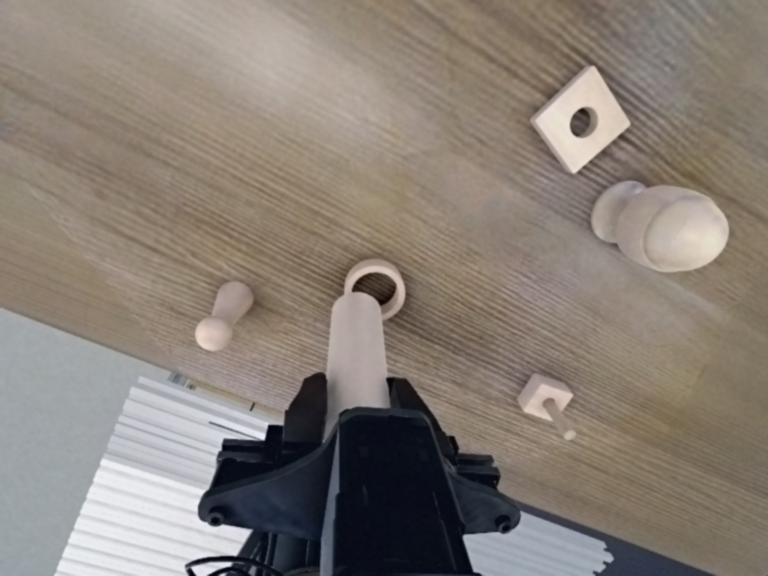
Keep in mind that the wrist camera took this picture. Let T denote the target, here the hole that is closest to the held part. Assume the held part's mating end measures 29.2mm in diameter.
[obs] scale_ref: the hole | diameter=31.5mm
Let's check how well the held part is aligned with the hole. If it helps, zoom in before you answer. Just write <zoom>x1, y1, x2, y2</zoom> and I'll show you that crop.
<zoom>220, 240, 450, 470</zoom>
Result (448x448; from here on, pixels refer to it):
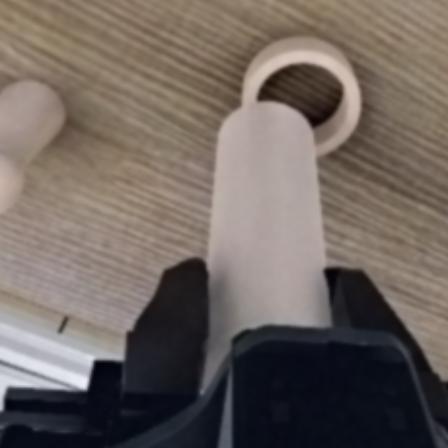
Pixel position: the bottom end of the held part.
[266, 141]
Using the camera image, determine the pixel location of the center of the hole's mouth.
[302, 106]
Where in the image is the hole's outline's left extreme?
[255, 111]
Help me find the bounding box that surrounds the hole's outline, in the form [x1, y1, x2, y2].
[255, 63, 347, 147]
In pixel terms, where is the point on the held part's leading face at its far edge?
[270, 180]
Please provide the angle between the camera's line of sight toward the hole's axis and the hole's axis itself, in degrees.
23.9
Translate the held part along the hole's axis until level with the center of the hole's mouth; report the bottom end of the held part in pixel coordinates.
[264, 102]
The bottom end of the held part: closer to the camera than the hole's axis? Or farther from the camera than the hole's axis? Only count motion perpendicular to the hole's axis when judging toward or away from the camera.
closer
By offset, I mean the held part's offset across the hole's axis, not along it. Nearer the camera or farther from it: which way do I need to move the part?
Farther from it.
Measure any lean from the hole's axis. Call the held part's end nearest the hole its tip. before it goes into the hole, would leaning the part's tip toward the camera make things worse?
yes
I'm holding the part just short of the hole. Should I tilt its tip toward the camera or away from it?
Away from the camera.
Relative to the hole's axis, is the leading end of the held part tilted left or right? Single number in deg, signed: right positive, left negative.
1.7
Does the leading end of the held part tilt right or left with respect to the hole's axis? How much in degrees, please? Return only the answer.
1.7° right
